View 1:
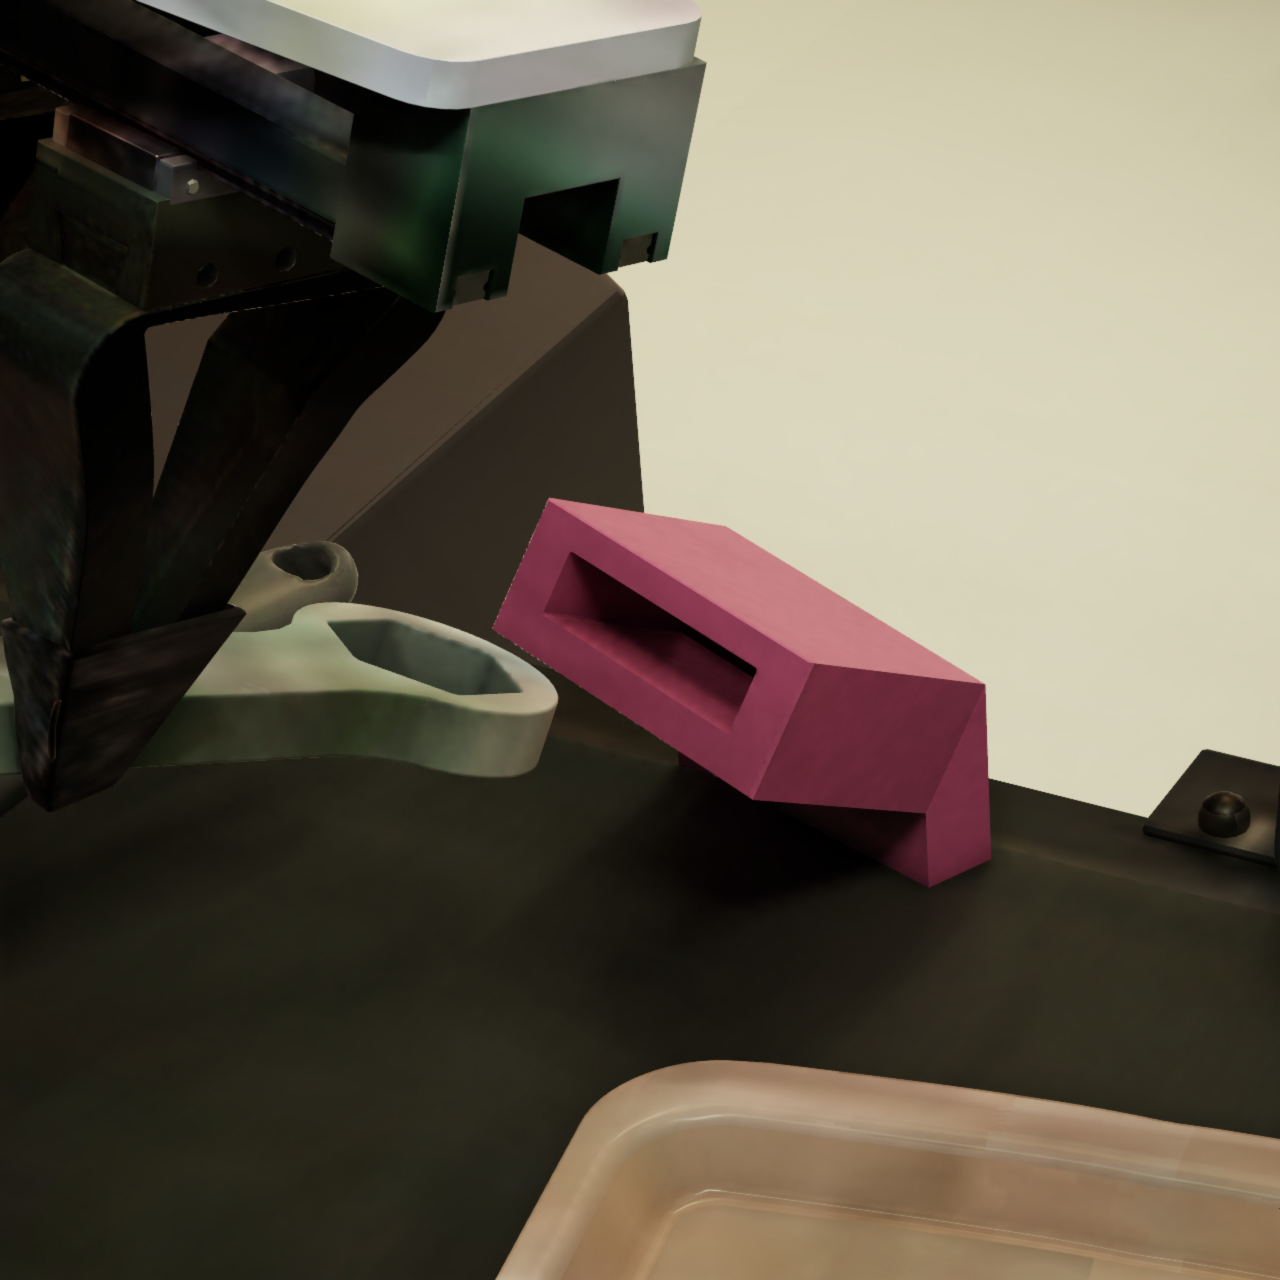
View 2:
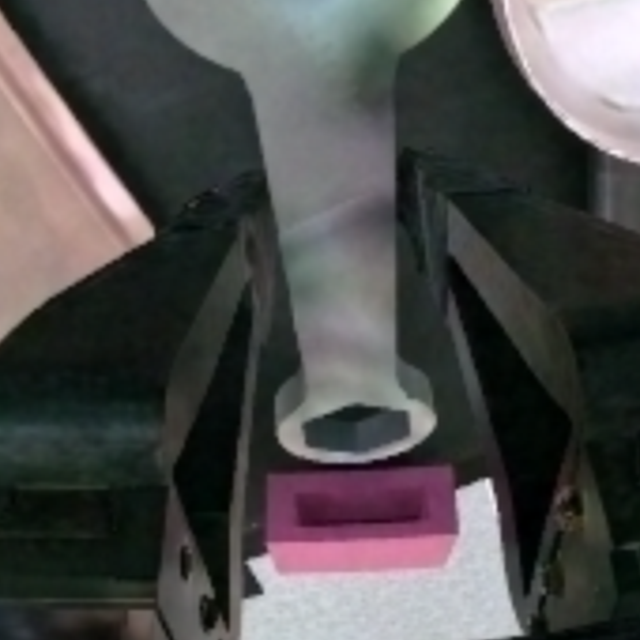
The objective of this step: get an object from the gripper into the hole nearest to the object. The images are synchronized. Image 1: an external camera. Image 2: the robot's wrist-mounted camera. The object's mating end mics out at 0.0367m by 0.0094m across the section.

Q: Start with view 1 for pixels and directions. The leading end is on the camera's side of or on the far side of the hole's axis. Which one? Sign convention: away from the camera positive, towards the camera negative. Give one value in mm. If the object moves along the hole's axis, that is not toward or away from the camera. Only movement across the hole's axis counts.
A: 2.5
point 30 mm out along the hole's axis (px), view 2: (362, 474)
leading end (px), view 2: (358, 445)
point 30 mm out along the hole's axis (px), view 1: (514, 624)
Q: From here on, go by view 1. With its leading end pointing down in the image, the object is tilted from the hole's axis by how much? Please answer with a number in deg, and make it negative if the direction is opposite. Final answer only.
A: -5.0
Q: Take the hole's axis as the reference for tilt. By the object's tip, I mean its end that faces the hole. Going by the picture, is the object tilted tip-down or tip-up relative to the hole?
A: tip-up
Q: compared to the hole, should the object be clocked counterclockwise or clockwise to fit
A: clockwise
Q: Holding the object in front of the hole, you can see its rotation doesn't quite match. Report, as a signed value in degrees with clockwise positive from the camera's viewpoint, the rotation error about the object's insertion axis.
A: -3.0 degrees
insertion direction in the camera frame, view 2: [0.07, 0.66, 0.75]
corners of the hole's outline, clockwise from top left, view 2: (293, 492), (427, 486), (430, 520), (293, 526)
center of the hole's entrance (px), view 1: (648, 641)
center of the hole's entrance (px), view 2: (361, 507)
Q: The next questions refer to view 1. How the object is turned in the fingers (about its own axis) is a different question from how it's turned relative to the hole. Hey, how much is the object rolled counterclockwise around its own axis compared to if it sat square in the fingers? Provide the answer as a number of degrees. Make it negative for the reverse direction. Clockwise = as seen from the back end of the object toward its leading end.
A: 1.0
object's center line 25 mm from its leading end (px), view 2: (354, 400)
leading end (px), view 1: (503, 685)
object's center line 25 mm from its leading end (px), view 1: (382, 689)
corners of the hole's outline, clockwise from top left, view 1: (570, 550), (757, 668), (728, 734), (542, 614)
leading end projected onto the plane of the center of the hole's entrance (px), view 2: (357, 478)
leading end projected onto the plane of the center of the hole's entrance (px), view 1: (627, 698)
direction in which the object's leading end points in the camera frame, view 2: [0.10, 0.72, 0.69]
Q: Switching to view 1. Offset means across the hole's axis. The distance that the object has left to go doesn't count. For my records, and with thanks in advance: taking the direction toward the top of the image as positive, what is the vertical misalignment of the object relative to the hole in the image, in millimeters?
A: -8.3 mm
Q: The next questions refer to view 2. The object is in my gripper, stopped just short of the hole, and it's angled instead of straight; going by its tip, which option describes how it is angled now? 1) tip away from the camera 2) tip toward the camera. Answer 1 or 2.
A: 2
